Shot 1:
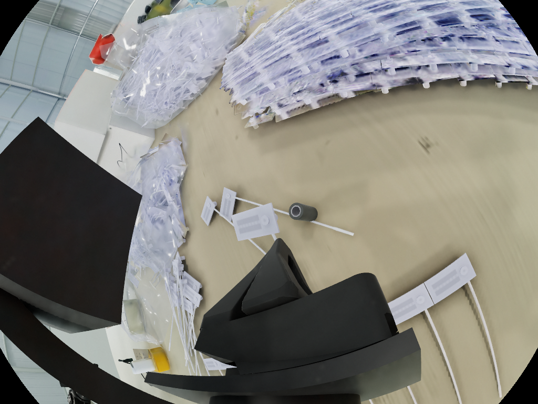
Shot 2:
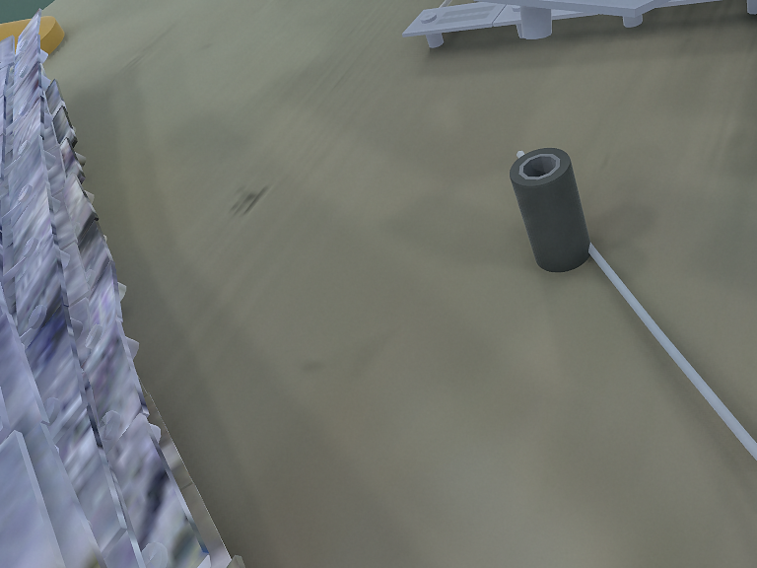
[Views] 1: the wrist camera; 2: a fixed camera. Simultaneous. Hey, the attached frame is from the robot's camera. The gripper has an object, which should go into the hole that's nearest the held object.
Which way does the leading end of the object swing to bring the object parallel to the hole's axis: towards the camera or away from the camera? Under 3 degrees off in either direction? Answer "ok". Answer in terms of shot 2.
Away
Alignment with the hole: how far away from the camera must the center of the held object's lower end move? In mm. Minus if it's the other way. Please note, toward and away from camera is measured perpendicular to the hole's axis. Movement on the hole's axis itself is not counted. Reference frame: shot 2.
-4.0
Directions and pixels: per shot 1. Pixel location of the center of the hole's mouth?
(295, 211)
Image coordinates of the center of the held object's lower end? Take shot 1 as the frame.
(274, 217)
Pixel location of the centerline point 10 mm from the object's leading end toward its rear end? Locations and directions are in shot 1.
(266, 219)
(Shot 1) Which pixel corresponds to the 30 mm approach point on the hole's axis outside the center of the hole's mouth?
(274, 206)
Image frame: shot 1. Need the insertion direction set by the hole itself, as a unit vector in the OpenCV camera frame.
[0.61, 0.14, 0.78]
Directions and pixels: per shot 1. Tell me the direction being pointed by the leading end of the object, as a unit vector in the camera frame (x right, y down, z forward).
[0.56, -0.10, 0.82]
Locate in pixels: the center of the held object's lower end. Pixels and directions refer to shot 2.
(537, 34)
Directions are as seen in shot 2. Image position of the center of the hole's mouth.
(539, 166)
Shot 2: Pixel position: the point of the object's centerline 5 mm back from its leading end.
(535, 10)
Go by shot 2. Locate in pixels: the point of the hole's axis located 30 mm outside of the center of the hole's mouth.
(507, 52)
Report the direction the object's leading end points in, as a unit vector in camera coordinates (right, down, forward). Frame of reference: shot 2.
[0.17, 0.83, 0.54]
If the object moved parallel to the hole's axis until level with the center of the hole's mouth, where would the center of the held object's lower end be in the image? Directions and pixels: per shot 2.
(565, 148)
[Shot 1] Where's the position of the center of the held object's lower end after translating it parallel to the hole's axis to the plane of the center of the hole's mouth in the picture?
(295, 220)
